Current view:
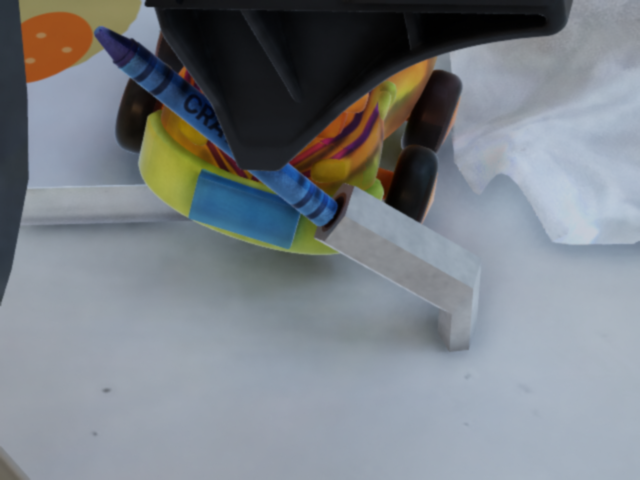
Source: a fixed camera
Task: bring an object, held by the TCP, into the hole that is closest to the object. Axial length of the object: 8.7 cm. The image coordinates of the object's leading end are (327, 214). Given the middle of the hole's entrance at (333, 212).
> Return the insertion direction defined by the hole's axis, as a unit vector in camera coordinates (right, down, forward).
[0.83, 0.46, 0.31]
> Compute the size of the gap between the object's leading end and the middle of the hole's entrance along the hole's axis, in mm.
2 mm
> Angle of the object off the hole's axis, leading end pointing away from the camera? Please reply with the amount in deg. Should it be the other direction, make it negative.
11
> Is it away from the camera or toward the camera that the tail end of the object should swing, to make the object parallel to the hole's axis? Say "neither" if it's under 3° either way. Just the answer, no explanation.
Away
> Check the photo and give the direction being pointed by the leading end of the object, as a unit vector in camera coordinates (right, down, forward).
[0.69, 0.54, 0.48]
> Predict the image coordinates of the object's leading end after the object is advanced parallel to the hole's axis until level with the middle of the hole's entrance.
(331, 216)
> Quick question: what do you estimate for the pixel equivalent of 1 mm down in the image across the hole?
3.5
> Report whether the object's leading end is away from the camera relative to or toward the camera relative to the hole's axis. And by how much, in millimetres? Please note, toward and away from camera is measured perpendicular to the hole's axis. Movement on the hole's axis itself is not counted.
0 mm
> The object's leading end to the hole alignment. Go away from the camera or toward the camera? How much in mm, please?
0 mm
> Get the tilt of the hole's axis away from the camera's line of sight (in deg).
72°
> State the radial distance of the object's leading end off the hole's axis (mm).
2 mm
